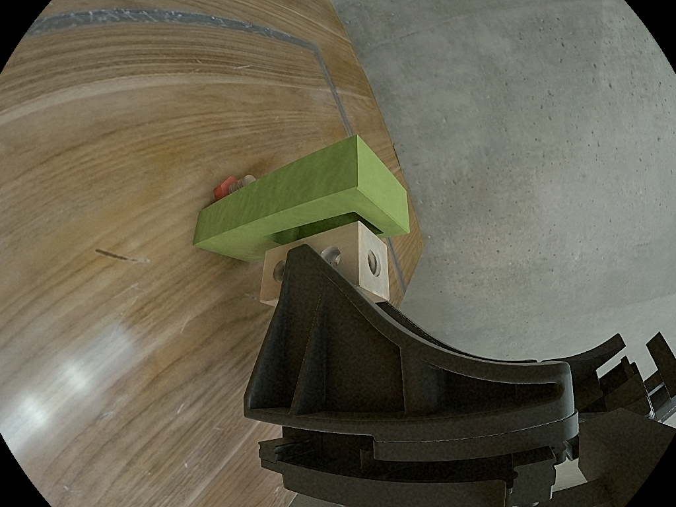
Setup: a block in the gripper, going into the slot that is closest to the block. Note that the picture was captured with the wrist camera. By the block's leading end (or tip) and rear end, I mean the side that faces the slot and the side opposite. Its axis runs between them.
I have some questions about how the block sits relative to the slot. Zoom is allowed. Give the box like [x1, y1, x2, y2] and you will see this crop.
[170, 60, 440, 330]
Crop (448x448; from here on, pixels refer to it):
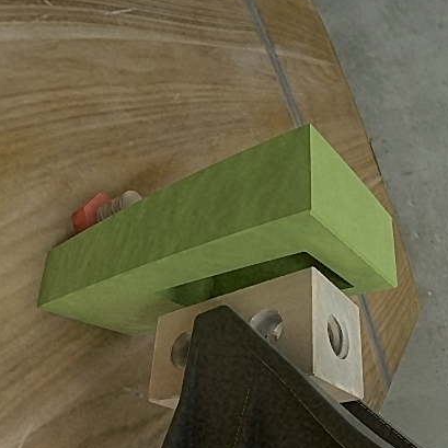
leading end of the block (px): (254, 311)
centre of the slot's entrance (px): (247, 289)
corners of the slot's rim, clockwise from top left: (150, 293), (305, 251), (354, 287), (209, 315)
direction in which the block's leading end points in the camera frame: [0.02, -0.91, 0.41]
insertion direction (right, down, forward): [0.02, -0.96, 0.28]
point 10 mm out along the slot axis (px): (246, 319)
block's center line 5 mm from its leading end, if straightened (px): (253, 326)
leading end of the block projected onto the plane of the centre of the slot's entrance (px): (254, 290)
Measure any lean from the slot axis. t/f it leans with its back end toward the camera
true
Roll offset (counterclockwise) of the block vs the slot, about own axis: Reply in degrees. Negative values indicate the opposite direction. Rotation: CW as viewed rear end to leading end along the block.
-0.3
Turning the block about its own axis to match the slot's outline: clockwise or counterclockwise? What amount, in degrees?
counterclockwise, 0.3°
